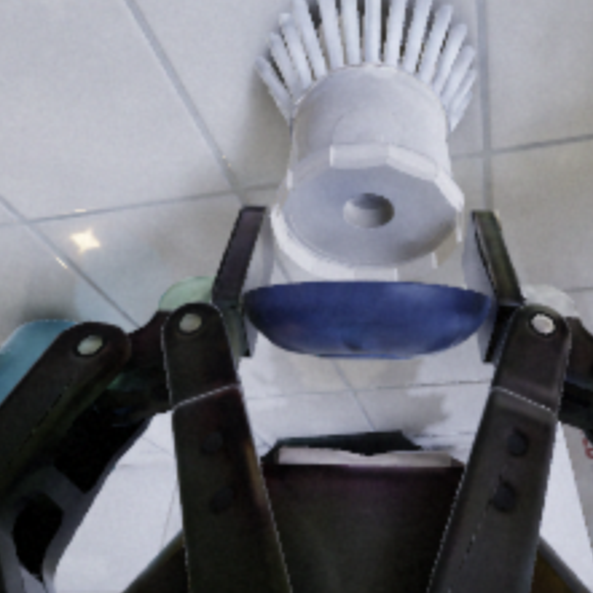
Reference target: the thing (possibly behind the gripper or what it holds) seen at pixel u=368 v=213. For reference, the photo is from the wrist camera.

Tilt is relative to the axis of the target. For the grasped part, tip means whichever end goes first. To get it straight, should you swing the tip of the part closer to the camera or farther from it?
farther
